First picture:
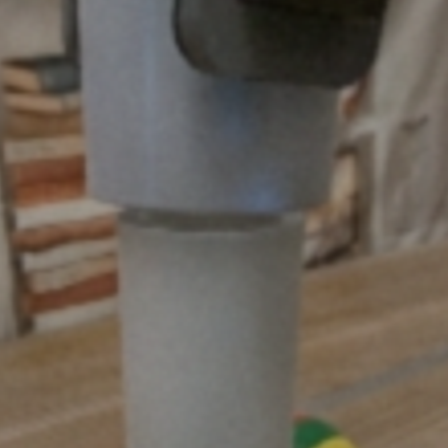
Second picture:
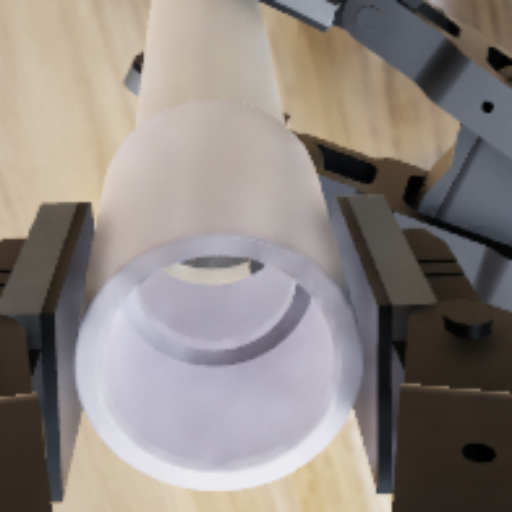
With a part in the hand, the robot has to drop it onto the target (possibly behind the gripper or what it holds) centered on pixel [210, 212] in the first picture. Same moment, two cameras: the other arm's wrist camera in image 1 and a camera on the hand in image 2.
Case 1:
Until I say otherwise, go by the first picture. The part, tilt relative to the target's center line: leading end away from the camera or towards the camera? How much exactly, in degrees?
1° towards
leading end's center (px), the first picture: x=208, y=195
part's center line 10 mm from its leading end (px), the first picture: x=210, y=118
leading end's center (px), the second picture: x=211, y=201
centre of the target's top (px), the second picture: x=212, y=194
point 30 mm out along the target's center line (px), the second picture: x=216, y=299
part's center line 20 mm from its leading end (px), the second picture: x=214, y=265
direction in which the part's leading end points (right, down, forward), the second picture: [-0.02, -0.23, 0.97]
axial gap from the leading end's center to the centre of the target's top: 2.3 mm
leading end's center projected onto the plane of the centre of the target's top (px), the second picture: x=211, y=194
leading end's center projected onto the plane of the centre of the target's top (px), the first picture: x=208, y=212
